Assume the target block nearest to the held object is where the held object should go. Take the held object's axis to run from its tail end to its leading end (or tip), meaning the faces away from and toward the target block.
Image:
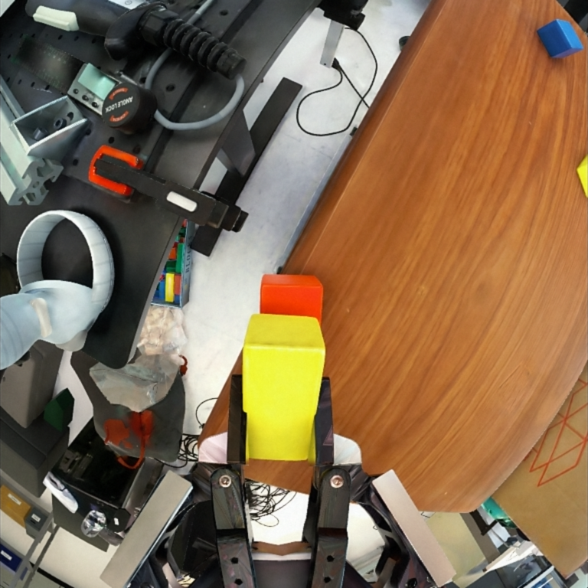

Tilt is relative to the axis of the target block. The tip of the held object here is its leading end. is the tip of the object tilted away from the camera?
no
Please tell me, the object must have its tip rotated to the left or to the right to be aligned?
To the left.
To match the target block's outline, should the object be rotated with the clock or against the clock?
against
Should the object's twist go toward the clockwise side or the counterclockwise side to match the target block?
counterclockwise
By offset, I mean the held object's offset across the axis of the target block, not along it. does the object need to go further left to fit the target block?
no
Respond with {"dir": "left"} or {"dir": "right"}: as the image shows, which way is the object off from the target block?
{"dir": "left"}
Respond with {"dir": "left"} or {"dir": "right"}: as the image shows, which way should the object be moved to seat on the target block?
{"dir": "right"}
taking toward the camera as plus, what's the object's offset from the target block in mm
-10 mm
